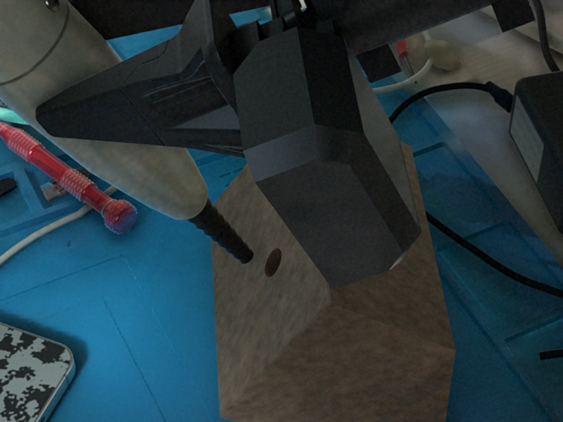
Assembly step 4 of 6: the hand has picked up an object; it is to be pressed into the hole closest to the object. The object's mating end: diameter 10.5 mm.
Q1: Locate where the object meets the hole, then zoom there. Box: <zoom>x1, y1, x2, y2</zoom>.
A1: <zoom>120, 170, 310, 360</zoom>
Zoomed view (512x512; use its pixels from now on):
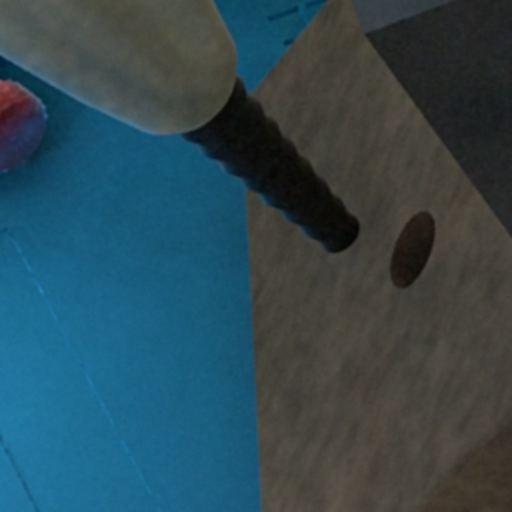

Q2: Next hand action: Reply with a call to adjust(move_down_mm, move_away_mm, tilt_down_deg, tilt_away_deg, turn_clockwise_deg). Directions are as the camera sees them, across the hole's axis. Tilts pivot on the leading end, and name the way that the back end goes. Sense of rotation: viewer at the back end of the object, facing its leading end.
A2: adjust(-1.5, -8.6, 16, 22, 0)

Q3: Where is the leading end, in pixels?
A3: (340, 233)

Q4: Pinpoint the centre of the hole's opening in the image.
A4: (412, 249)

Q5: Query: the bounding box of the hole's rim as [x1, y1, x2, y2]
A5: [390, 211, 435, 289]

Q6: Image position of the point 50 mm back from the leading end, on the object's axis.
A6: (142, 41)

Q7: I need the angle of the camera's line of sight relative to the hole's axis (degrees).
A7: 64°

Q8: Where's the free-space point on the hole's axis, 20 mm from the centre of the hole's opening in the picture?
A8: (288, 201)

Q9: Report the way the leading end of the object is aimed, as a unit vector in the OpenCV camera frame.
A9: [0.49, 0.52, 0.70]

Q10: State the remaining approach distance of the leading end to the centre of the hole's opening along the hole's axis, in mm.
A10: 7.1 mm

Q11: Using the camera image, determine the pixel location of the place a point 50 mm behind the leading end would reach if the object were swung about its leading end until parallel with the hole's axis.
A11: (21, 110)
